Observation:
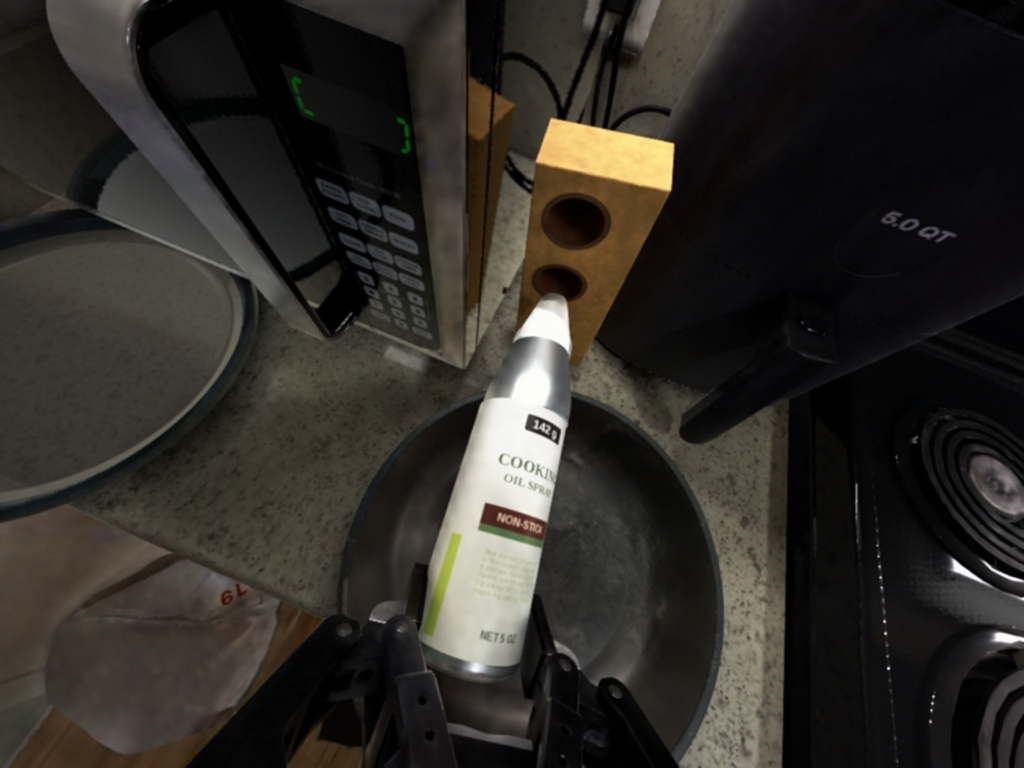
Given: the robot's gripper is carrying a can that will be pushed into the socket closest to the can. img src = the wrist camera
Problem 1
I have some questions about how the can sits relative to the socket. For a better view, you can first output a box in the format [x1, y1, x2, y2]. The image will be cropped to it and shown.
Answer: [400, 200, 690, 490]
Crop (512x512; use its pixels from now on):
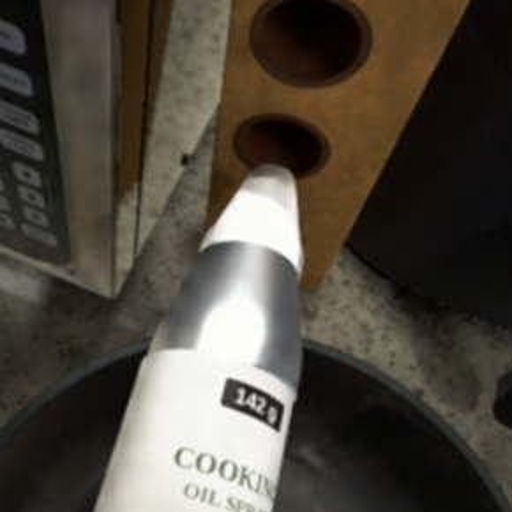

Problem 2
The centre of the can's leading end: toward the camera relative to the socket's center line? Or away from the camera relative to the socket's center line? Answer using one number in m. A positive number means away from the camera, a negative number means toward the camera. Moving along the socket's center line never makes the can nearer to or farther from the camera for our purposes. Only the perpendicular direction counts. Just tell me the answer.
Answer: -0.009

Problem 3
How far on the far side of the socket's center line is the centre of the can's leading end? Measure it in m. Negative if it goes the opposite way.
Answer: -0.009
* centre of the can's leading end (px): [273, 175]
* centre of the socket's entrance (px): [280, 148]
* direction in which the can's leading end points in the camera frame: [0.25, -0.87, 0.42]
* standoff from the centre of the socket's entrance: 0.023 m
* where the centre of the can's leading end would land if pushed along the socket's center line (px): [283, 134]
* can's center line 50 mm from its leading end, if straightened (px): [248, 278]
